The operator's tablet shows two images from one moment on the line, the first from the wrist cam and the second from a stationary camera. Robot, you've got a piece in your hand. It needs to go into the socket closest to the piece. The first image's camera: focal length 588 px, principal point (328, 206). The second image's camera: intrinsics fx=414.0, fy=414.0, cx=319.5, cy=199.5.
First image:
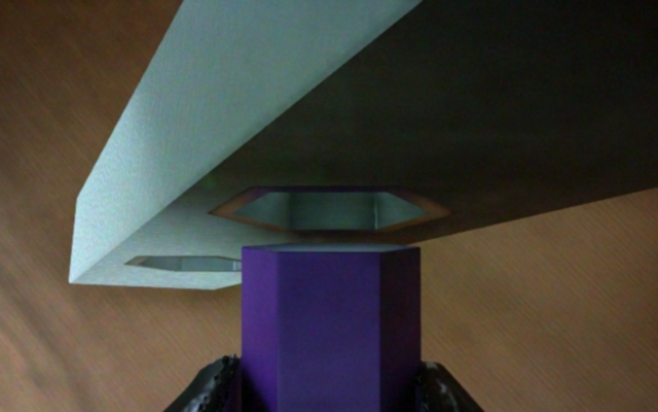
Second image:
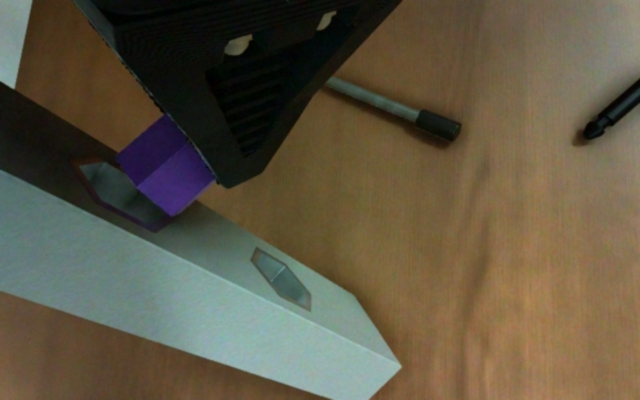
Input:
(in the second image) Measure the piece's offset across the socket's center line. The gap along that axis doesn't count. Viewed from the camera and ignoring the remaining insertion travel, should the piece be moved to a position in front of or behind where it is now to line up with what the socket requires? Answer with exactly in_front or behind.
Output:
in_front
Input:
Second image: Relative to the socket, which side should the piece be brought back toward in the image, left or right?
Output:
Left
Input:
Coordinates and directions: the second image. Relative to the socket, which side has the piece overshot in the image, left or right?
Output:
Right
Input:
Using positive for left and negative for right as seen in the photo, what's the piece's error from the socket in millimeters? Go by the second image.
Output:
-4.3 mm
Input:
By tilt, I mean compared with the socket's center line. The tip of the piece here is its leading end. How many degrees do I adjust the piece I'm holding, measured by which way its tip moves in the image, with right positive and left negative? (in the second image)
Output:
8°
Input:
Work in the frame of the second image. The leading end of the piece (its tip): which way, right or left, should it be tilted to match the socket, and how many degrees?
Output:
Right, 8°
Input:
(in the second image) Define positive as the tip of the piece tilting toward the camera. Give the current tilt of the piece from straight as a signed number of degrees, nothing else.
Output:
9
